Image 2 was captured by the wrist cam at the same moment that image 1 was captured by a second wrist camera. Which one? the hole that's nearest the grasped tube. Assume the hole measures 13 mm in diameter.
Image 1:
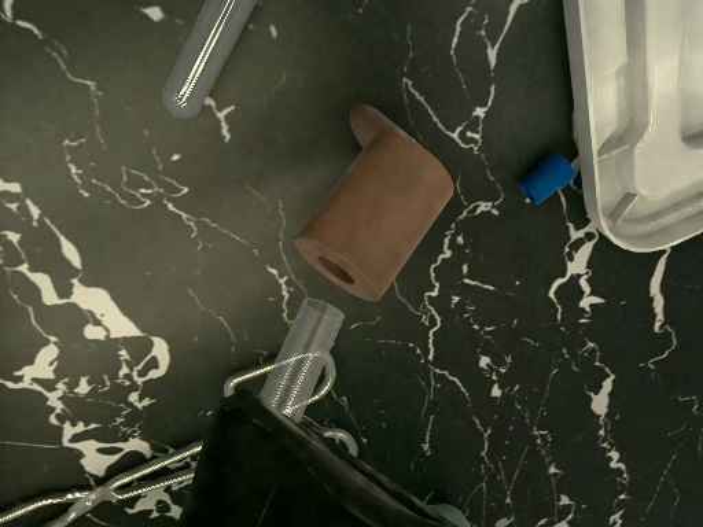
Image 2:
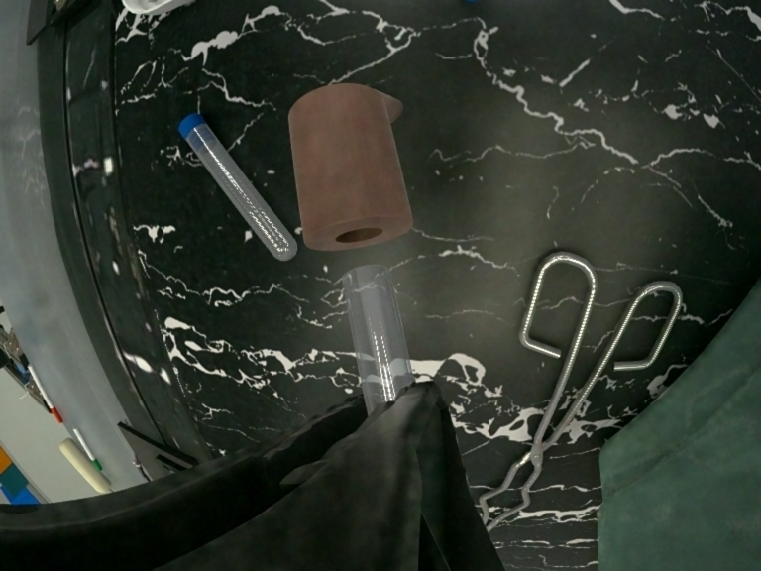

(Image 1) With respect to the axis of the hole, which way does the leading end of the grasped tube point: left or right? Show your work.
Leading end at (323, 308)
20 mm back along its center line: (294, 376)
If it were straight, that would be at (280, 369)
The difference has a component of 15.0 px right
At about 3.79 px/mm, that's 15.0 / 3.79 = 4.0 mm
Its back end leans asin(4.0 / 20) = 12° that way, so its leading end points left
Answer: Left
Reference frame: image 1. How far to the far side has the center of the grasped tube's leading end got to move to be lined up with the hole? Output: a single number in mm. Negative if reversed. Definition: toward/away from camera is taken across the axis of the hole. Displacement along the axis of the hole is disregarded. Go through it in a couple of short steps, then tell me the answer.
Image 1: leading end at (323, 308), hole at (336, 270)
Image 2: leading end at (365, 274), hole at (359, 235)
Let g be the gap along the axis, d the offset away from image 1's camera, and s the offset to the right in image 1
s ≈ 3.6 mm
In image 1 it looks 10.5 mm out along the axis: 0.97 g + 0.23 d = 10.5
In image 2 it looks -0.2 mm across the axis (right is positive): 0.82 d + 0.57 s = -0.2
Solving: g = 11.5 mm, d = -2.7 mm
Answer: 2.7
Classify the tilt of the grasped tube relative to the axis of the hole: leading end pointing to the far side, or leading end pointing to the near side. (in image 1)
Far side
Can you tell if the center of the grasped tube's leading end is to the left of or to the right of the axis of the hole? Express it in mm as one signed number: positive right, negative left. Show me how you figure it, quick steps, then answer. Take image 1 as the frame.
Leading end at (323, 308), hole at (336, 270)
Gap along the axis ≈ 11.4 mm
Pushed straight in, it lands at (347, 276)
Its miss has a component of 12.6 px right
Scale that way ≈ 3.54 px/mm
Offset = 12.6 / 3.54 = 3.6 mm
Answer: 3.6
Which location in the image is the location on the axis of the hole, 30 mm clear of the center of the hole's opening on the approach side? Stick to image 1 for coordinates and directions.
(272, 357)
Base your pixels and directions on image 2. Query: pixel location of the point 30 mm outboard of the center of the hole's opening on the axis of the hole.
(380, 346)
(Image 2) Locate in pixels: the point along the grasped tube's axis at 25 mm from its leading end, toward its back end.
(386, 373)
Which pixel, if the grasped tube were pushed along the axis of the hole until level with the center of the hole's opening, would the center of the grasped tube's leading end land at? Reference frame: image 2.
(357, 231)
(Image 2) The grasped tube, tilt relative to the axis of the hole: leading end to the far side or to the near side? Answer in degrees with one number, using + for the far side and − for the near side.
14
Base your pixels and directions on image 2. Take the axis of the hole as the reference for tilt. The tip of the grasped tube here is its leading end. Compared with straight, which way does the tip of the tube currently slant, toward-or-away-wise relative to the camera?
Away from the camera
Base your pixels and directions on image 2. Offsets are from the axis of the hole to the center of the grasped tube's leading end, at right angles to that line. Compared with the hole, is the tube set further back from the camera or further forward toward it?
Further forward
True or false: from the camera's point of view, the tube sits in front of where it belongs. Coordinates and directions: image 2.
True
